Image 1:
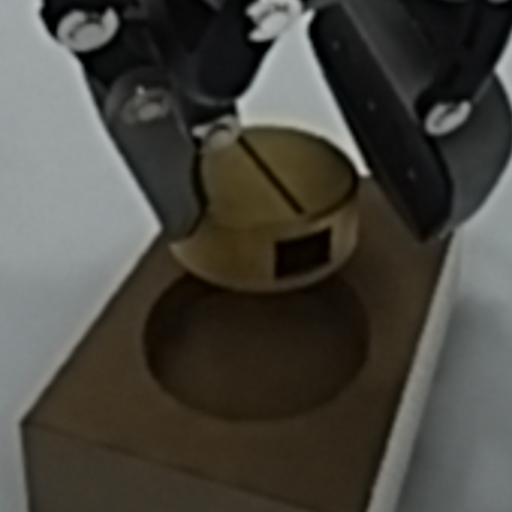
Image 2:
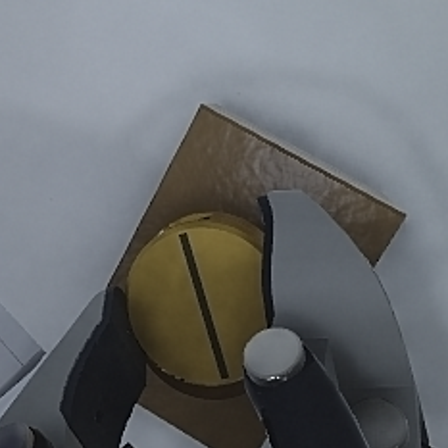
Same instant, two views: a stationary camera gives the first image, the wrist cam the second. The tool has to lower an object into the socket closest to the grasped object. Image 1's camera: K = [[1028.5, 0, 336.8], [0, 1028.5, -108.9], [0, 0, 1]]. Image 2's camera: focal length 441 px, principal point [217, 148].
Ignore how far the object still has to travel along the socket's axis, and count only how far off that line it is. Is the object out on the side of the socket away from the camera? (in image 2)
No
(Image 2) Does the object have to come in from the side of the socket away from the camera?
No
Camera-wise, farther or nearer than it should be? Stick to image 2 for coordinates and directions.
Nearer
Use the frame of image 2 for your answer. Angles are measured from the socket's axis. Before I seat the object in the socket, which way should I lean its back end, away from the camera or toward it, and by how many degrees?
Away from the camera, by 4 degrees.
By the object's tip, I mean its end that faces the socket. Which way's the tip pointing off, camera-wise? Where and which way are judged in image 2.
Away from the camera.
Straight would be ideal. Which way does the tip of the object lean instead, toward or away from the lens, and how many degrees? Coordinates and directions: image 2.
Away from the lens, 4°
